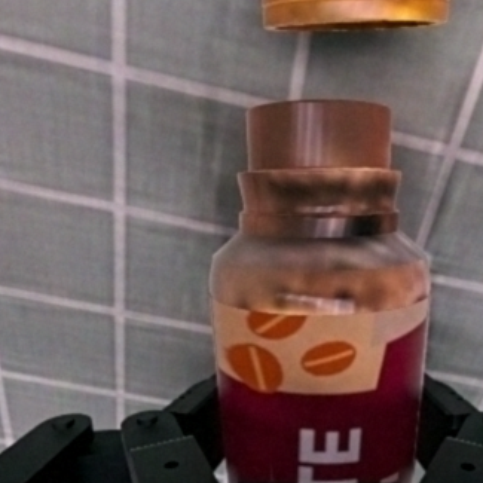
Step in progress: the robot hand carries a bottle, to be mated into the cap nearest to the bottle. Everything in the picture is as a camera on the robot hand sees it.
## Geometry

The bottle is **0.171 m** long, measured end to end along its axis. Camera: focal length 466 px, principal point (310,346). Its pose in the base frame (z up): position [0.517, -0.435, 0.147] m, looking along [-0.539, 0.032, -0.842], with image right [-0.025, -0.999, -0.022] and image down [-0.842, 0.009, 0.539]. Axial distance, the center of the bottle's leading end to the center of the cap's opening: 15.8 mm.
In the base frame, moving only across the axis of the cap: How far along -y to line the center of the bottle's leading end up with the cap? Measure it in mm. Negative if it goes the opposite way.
7.7

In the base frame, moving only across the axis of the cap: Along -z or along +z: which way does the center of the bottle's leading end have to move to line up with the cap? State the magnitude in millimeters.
Hard to tell from this view: probably between 13.0 mm -z and 4.0 mm +z. A closer look or another angle would help.

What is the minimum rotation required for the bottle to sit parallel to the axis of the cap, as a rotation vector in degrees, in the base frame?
[0, -13, 1]

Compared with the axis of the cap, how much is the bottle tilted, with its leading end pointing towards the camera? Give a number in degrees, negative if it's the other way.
-13

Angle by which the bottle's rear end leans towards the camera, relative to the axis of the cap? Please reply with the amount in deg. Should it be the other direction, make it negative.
13

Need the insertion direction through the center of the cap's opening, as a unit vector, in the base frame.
[1.00, 0.00, -0.01]

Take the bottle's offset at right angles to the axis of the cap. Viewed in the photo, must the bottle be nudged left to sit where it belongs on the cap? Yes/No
No

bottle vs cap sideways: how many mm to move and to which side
7.7 mm, right

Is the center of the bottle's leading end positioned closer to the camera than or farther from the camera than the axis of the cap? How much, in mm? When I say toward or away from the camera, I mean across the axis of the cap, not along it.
Can't tell exactly from this view: probably between 13.0 mm closer and 8.0 mm farther. A closer look or another angle would help.
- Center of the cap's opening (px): (354,26)
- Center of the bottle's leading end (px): (318,111)
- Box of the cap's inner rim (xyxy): [275, 20, 436, 30]
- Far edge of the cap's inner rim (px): (352,29)
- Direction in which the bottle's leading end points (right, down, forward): [-0.01, -0.95, -0.33]
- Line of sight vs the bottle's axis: 82°
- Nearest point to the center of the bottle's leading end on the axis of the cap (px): (352,109)
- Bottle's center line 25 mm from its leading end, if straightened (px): (320,221)
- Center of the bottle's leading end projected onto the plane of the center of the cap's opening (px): (317,27)
